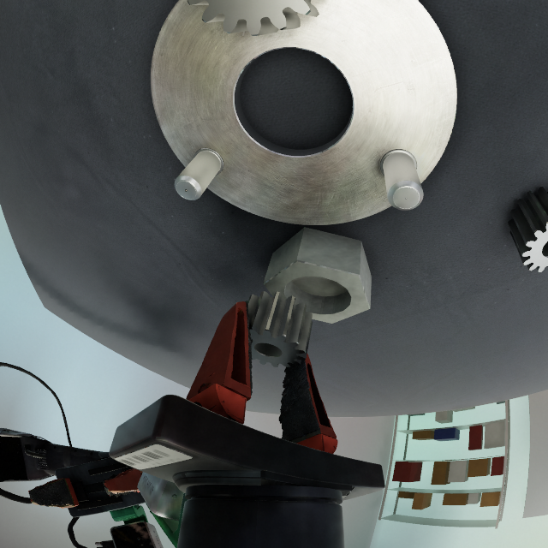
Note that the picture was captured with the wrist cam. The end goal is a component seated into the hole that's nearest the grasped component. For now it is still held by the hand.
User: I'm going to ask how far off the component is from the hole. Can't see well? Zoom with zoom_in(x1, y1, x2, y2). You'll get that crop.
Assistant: zoom_in(150, 180, 390, 420)
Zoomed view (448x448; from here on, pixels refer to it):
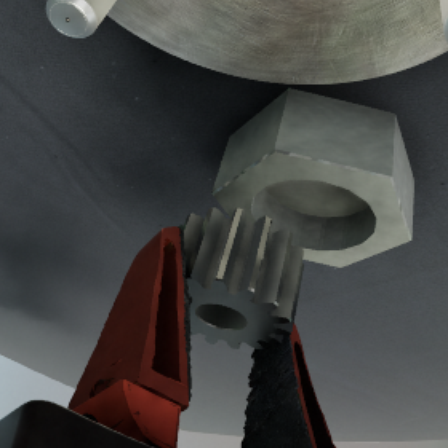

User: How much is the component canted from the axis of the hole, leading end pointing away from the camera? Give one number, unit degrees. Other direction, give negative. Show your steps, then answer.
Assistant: If it were straight, the component would be seen about 63° from end-on
It's seen about 55° from end-on
Its tail end leans 63 - 55 = 8° nearer to the camera, so its leading end points further from the camera
Answer: 8

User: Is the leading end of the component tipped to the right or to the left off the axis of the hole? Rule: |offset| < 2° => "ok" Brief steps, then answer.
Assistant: Leading end at (239, 250)
20 mm back along its center line: (225, 302)
If it were straight, that would be at (224, 305)
The difference has a component of 0.2 px to the right
At about 3.31 px/mm, that's 0.2 / 3.31 = 0.1 mm
Its tail end leans asin(0.1 / 20) = 0° that way
Answer: ok
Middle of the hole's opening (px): (313, 218)
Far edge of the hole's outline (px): (303, 248)
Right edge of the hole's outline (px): (374, 231)
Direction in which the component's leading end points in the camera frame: [0.23, -0.70, 0.67]
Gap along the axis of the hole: 18.3 mm
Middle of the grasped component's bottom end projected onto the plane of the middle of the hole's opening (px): (252, 204)
